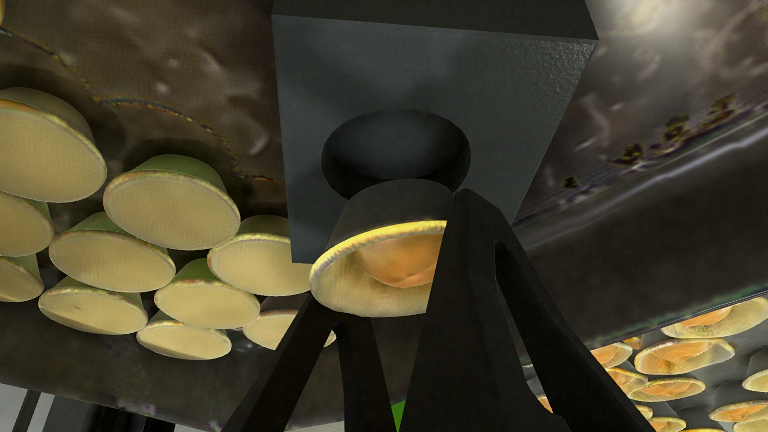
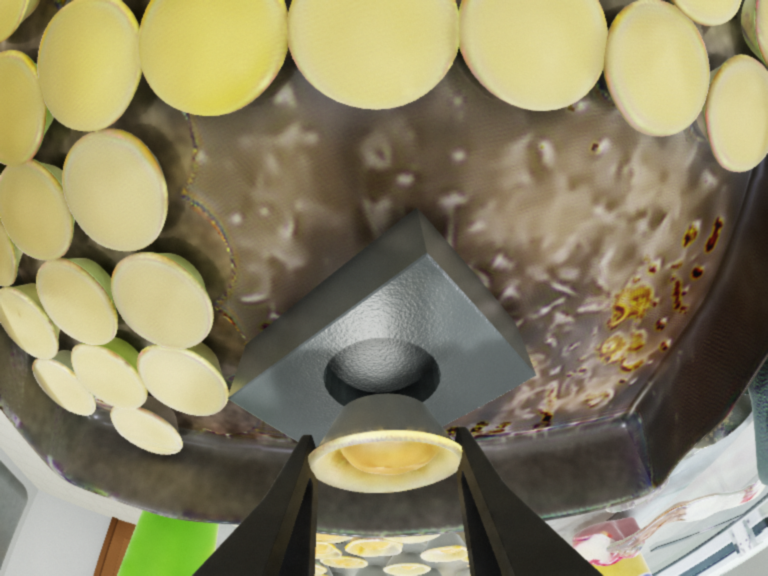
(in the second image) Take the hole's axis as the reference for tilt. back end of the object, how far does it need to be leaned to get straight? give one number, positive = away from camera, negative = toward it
-9°
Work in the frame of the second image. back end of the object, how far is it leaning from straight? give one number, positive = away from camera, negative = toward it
+9°
